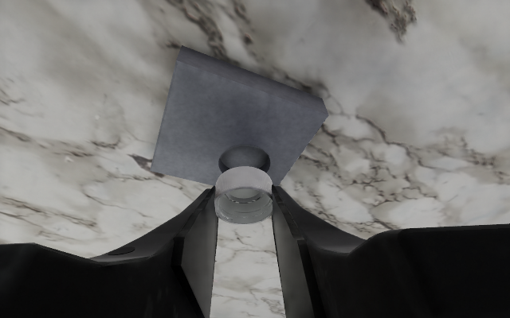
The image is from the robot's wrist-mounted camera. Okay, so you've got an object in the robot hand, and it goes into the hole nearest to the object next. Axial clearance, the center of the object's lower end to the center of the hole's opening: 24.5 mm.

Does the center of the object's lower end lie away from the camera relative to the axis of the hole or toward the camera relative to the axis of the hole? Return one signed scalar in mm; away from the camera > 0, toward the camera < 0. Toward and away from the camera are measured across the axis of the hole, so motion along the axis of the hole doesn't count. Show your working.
Leading end at (244, 184), hole at (244, 164)
Gap along the axis ≈ 24.5 mm
Pushed straight in, it lands at (243, 153)
Its miss has a component of 10.5 px toward the camera
Scale that way ≈ 1.19 px/mm
Offset = 10.5 / 1.19 = 8.8 mm
So: -8.8
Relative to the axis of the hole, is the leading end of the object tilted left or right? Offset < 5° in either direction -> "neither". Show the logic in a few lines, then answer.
Leading end at (244, 184)
10 mm back along its center line: (244, 199)
If it were straight, that would be at (244, 199)
The difference has a component of 0.2 px right
At about 1.99 px/mm, that's 0.2 / 1.99 = 0.1 mm
Its back end leans asin(0.1 / 10) = 1° that way, so its leading end points left
So: neither
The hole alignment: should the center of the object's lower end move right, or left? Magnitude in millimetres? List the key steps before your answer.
Leading end at (244, 184), hole at (244, 164)
Gap along the axis ≈ 24.5 mm
Pushed straight in, it lands at (243, 153)
Its miss has a component of 0.7 px left
Scale that way ≈ 1.66 px/mm
Offset = 0.7 / 1.66 = 0.4 mm
So: 0.4 mm right
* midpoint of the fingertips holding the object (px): (243, 184)
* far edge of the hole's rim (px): (244, 181)
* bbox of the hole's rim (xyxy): [218, 144, 270, 181]
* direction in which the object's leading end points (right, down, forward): [-0.05, -0.68, 0.73]
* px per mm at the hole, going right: 1.6
